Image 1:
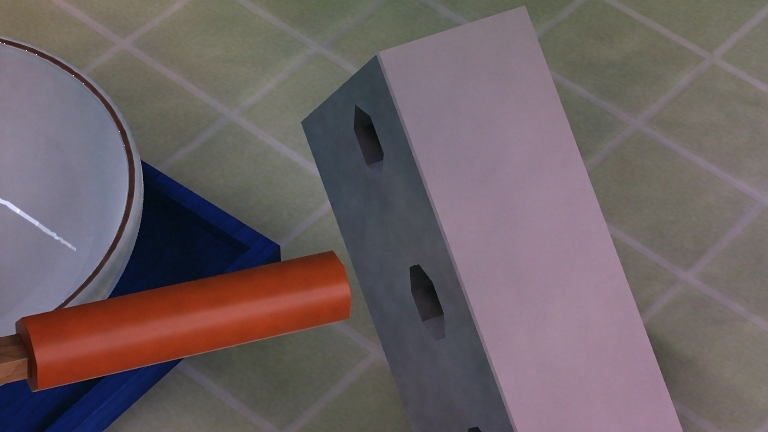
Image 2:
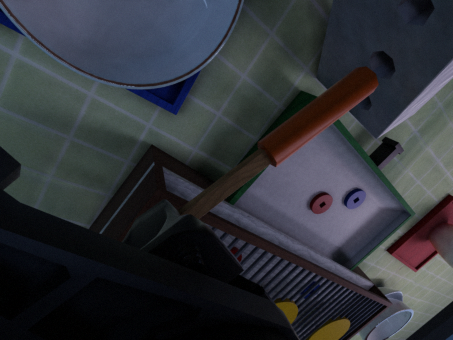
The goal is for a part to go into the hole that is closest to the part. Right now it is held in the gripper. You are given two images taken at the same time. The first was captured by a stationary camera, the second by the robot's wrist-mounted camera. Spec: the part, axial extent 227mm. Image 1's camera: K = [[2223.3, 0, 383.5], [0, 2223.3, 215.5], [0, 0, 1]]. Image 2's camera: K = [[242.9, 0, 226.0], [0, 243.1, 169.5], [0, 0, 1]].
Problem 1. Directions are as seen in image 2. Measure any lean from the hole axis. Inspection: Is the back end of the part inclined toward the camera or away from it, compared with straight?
The back end is inclined 7.6° toward the camera.
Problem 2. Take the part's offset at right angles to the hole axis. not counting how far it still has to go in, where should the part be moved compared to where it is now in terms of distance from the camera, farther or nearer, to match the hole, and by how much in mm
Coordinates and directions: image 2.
farther, 12 mm
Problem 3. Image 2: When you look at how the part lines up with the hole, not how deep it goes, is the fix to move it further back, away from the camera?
Yes
